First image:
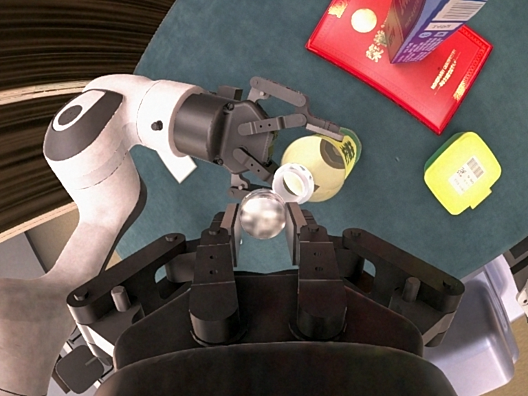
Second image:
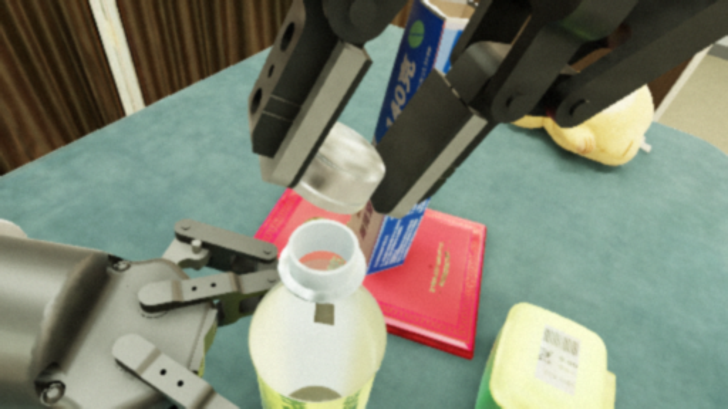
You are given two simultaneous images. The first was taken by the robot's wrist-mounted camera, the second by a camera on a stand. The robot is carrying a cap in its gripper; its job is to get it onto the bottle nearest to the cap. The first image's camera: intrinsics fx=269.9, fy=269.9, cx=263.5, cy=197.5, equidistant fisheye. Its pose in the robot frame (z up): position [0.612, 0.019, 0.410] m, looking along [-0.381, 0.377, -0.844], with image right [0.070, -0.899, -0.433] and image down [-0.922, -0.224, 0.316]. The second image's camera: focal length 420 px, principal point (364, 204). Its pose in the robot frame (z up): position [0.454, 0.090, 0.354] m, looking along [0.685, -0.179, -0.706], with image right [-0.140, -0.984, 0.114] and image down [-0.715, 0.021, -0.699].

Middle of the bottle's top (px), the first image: (287, 188)
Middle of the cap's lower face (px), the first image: (262, 210)
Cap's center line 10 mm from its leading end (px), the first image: (263, 216)
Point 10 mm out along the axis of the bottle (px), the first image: (282, 192)
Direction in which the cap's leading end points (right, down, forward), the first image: [-0.01, -0.30, 0.96]
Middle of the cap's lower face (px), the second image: (322, 178)
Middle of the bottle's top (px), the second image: (323, 244)
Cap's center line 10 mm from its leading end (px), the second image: (339, 151)
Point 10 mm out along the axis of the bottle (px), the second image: (325, 225)
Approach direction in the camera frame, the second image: [-0.11, 0.70, 0.71]
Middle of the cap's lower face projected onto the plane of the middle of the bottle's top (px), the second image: (317, 255)
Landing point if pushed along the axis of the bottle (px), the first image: (284, 193)
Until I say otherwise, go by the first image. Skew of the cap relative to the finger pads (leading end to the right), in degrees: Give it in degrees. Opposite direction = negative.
0
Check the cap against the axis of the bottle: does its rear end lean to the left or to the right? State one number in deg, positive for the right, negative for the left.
26
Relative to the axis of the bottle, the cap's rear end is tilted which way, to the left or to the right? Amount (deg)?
26 deg right
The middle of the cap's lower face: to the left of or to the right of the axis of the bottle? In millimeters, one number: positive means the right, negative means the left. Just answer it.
-2.7
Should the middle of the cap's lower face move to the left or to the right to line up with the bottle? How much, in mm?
2.7 mm right
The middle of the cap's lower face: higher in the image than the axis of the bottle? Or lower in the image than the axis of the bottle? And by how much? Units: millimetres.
4.2 mm lower
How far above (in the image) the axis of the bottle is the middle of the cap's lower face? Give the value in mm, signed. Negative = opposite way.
-4.2
